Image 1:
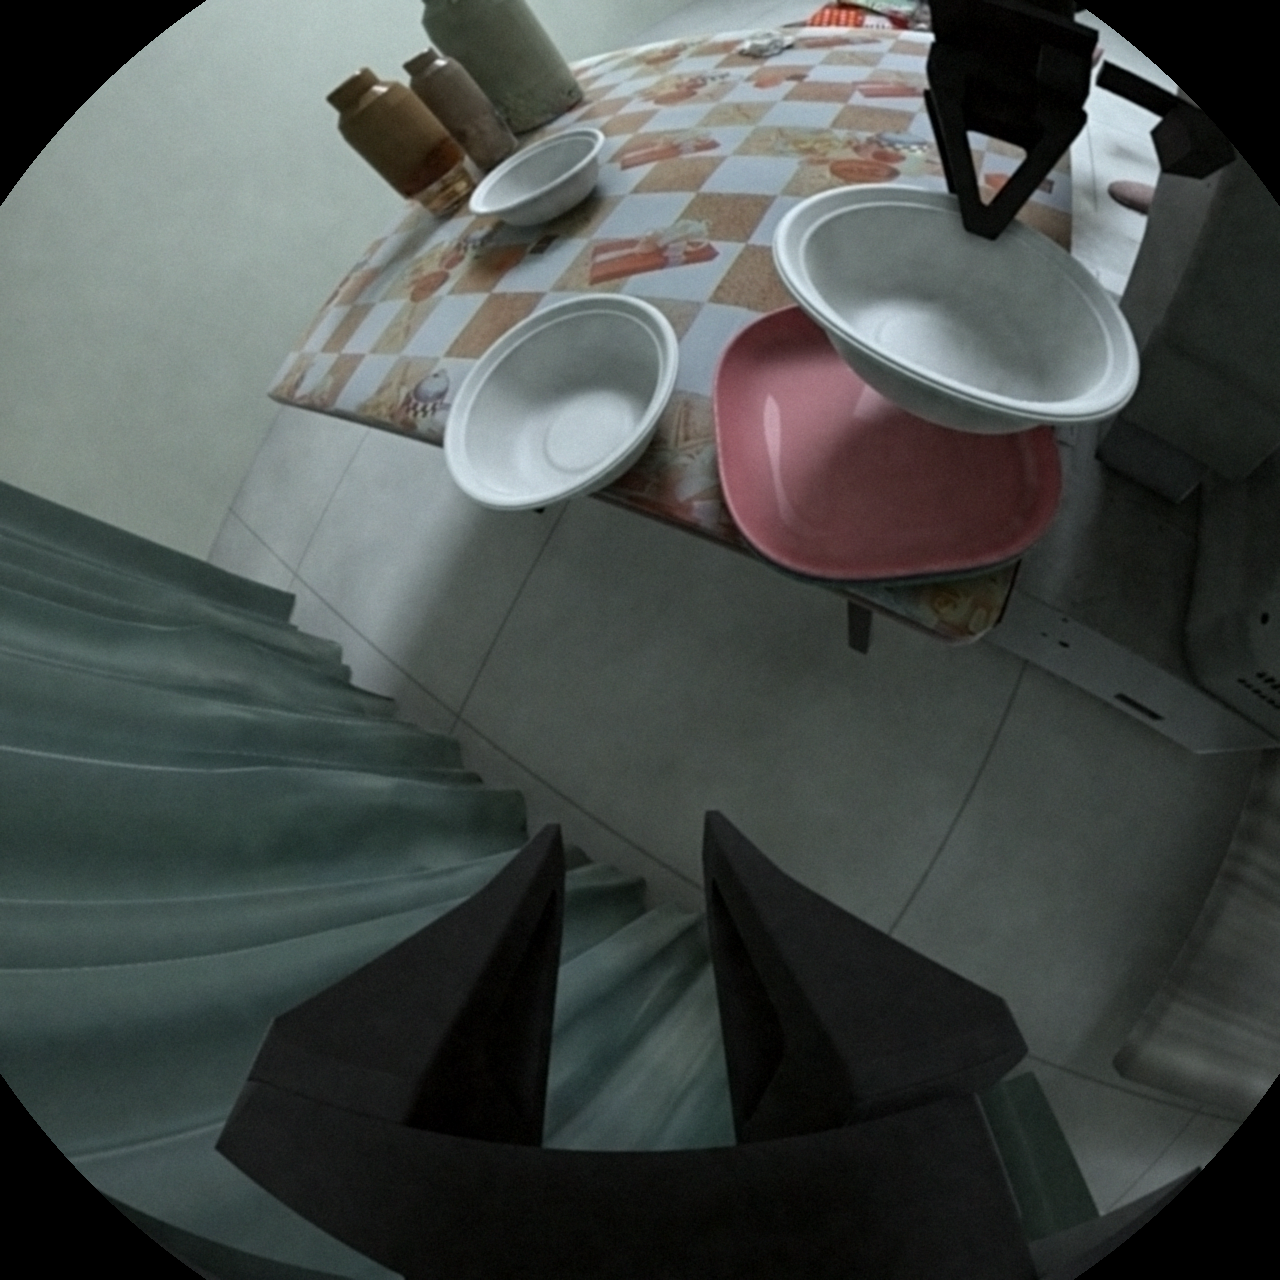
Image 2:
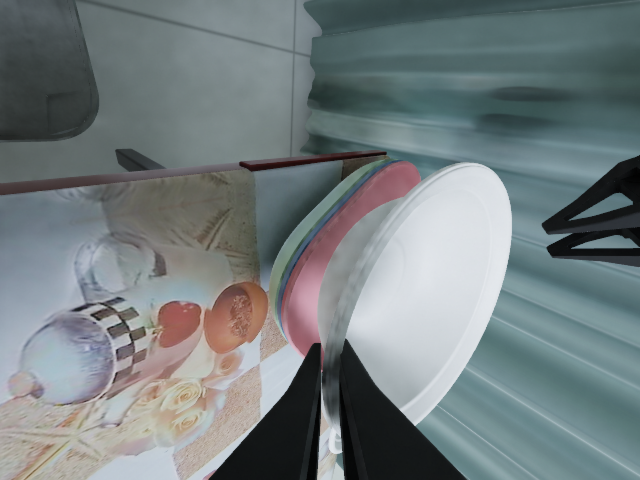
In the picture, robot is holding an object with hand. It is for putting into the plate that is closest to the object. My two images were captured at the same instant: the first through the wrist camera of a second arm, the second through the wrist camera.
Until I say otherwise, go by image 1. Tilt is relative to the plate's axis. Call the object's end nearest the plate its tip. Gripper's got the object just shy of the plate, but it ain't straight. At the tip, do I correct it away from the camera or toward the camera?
Away

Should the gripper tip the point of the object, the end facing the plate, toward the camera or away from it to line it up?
Away from it

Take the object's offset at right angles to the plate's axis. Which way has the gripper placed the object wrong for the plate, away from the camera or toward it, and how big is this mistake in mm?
Away from the camera, 21.9 mm.

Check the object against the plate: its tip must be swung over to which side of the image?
Right

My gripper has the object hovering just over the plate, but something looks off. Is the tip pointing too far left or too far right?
Too far left.

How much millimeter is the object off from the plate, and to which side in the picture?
23.1 mm to the right

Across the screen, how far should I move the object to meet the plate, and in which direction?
23.1 mm to the left
